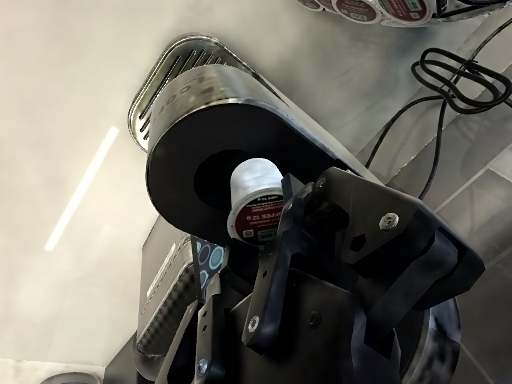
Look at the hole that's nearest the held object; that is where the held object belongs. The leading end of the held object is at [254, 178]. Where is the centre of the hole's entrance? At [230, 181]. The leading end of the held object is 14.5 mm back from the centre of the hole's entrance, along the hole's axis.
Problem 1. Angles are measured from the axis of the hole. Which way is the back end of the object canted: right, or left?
It's canted left.

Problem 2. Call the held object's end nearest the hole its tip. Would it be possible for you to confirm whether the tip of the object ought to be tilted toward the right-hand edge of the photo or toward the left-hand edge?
It ought to be tilted toward the left-hand edge.

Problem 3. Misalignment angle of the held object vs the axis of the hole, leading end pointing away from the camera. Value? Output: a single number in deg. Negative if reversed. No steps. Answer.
-1.1

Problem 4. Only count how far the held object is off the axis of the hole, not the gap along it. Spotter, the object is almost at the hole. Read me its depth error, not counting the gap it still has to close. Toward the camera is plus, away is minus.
+5.1 mm

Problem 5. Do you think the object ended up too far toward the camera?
Yes

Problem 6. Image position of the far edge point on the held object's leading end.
[260, 196]

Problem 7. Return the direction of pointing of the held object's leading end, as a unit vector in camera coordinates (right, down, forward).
[-0.19, -0.61, 0.77]

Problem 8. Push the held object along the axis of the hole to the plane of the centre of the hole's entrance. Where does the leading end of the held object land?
[250, 168]

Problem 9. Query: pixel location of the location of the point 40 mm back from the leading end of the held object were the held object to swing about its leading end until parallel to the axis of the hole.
[270, 213]

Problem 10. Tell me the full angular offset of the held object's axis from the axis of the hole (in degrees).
3.7 deg
